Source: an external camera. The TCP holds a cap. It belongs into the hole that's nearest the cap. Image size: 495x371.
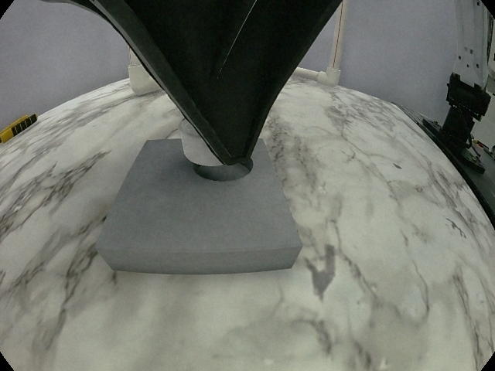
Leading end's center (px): (214, 149)
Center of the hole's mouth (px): (222, 162)
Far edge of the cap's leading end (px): (215, 134)
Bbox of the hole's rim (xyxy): [191, 147, 253, 181]
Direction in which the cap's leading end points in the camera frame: [-0.03, 0.74, 0.67]
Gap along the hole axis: 8.9 mm
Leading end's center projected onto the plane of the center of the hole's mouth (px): (215, 164)

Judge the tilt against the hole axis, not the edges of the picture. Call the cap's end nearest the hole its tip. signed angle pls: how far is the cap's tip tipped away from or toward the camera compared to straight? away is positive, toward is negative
+2.1°

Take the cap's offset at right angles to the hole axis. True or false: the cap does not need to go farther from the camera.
False

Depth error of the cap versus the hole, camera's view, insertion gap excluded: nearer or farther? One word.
nearer

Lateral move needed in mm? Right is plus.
3.9 mm
